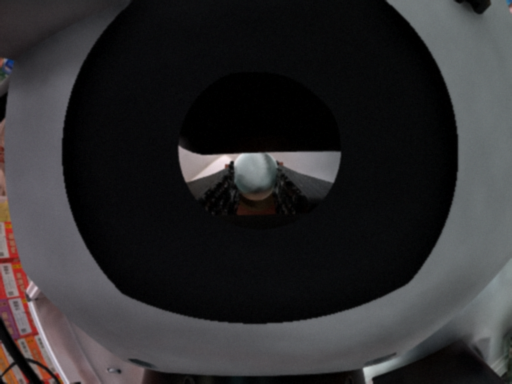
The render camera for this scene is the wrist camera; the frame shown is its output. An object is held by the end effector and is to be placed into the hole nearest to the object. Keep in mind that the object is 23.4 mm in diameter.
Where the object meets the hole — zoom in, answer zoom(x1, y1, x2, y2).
zoom(210, 120, 310, 220)
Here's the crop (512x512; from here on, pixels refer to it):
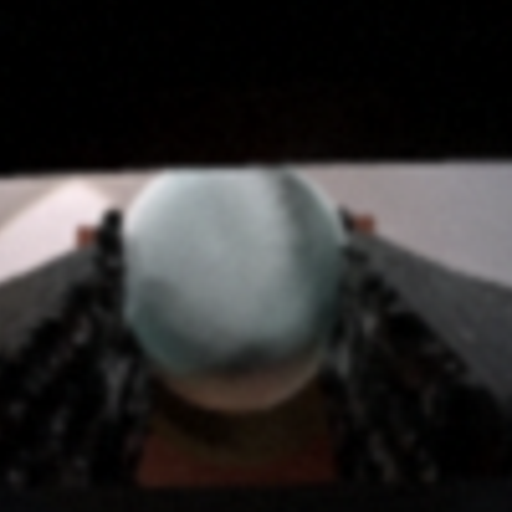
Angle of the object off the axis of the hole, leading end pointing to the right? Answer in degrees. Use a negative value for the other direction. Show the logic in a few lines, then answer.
Leading end at (235, 314)
20 mm back along its center line: (232, 272)
If it were straight, that would be at (233, 229)
The difference has a component of 1.9 px to the left
At about 9.64 px/mm, that's 1.9 / 9.64 = 0.2 mm
Its tail end leans asin(0.2 / 20) = 1° that way, so its leading end points to the right
Final answer: 1
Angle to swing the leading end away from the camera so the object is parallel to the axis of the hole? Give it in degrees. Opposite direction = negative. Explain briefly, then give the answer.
If it were straight, the object would be seen about 26° from end-on
It's seen about 12° from end-on
Its tail end leans 26 - 12 = 14° nearer to the camera, so its leading end points further from the camera
Final answer: -14
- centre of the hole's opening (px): (239, 351)
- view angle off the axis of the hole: 24°
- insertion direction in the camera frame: [0.01, 0.40, 0.92]
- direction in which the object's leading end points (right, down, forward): [0.02, 0.17, 0.99]
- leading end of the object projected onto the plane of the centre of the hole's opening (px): (236, 337)
